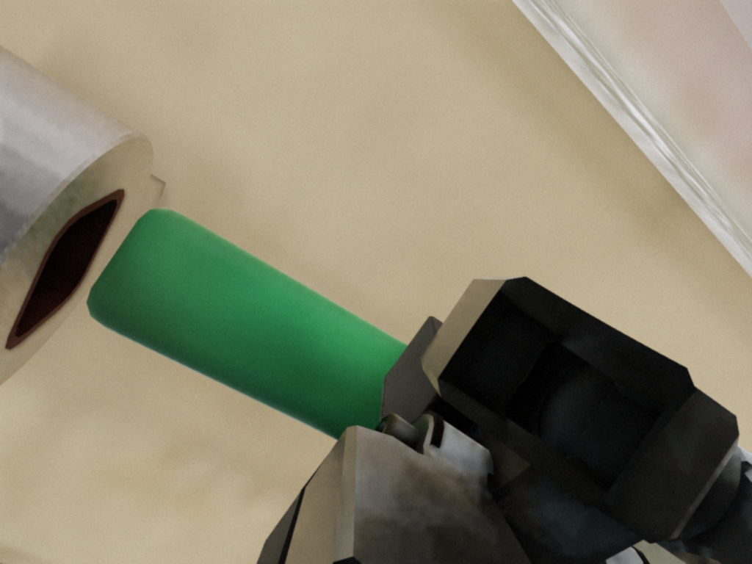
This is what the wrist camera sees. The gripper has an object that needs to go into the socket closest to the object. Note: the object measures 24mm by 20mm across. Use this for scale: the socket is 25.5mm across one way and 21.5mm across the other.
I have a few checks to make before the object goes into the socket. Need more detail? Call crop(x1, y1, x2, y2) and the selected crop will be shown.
crop(0, 30, 440, 470)
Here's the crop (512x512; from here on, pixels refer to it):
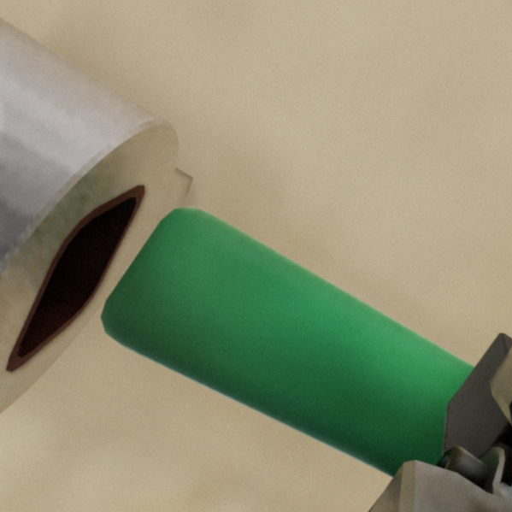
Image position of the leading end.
[135, 260]
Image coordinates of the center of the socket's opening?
[81, 273]
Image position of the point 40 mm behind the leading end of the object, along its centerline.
[352, 375]
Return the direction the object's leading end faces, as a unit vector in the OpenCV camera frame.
[-0.82, -0.50, -0.28]
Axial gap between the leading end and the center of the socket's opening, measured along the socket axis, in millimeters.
5.3 mm
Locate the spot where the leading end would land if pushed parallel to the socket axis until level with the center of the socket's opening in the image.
[102, 242]
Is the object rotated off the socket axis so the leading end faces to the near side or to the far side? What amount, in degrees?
far side, 1°
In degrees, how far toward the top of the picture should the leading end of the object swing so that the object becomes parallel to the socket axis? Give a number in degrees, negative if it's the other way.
0
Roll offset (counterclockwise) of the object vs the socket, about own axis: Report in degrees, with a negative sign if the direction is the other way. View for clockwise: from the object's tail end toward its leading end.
-32
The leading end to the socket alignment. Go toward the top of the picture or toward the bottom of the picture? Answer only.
down
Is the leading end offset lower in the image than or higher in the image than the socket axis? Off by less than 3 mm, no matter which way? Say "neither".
higher
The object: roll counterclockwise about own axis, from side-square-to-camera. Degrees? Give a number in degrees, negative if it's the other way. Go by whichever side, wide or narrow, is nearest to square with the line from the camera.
0
